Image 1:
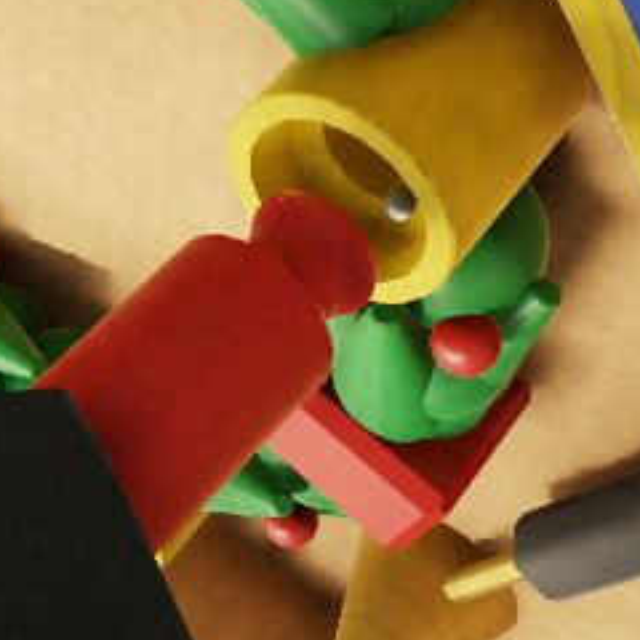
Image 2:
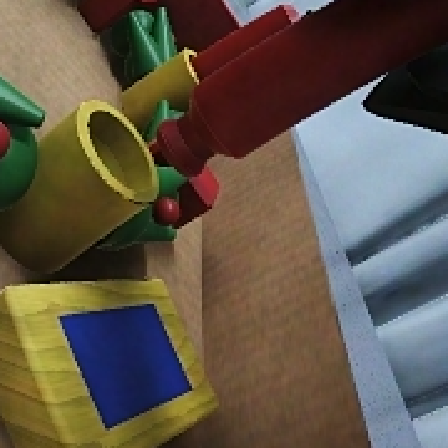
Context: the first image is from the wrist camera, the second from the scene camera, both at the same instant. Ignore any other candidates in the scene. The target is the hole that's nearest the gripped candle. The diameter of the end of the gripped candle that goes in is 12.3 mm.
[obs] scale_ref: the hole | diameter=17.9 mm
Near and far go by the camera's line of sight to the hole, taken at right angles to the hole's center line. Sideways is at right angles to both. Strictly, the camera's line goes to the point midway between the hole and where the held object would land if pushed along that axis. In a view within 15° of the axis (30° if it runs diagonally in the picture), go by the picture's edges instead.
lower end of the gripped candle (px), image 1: [324, 242]
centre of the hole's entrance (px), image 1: [335, 202]
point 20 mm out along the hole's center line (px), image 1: [211, 339]
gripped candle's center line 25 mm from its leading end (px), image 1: [137, 425]
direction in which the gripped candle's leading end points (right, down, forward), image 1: [0.69, -0.55, 0.47]
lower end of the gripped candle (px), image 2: [173, 153]
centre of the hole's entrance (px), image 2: [121, 150]
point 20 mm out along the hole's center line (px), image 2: [206, 91]
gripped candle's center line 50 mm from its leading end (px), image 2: [415, 9]
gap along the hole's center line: 8.9 mm
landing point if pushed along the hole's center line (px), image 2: [136, 178]
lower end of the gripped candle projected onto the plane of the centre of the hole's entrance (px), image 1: [378, 182]

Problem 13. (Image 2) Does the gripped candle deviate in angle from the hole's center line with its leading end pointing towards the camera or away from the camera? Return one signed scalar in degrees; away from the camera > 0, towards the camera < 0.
-3

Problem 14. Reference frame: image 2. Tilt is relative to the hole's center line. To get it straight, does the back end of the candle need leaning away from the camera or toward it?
Toward the camera

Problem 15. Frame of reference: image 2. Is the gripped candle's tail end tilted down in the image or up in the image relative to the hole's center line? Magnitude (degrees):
up, 2°
